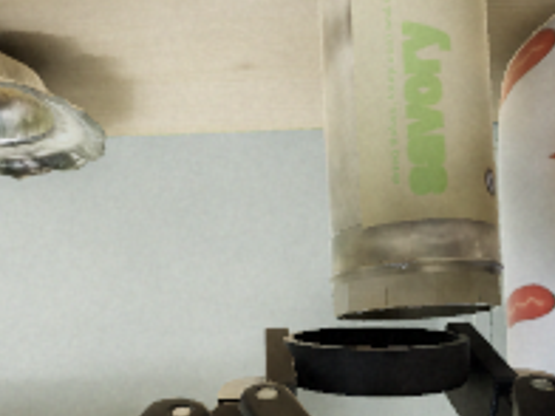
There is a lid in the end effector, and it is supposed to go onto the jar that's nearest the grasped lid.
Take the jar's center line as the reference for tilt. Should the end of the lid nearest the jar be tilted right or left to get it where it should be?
left
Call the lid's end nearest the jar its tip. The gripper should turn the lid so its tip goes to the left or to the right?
So the tip goes to the left.
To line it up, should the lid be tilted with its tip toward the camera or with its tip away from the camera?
Tilt it 10.1° with its tip away from the camera.
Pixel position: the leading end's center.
(373, 335)
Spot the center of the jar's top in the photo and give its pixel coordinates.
(415, 313)
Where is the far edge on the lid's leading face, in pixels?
(376, 326)
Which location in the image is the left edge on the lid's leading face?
(284, 335)
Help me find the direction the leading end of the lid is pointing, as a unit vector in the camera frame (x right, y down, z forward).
[-0.02, -0.99, -0.14]
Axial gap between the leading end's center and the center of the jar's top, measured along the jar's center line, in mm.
5 mm
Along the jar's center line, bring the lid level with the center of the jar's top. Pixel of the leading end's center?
(372, 316)
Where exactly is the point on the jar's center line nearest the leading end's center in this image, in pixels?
(416, 333)
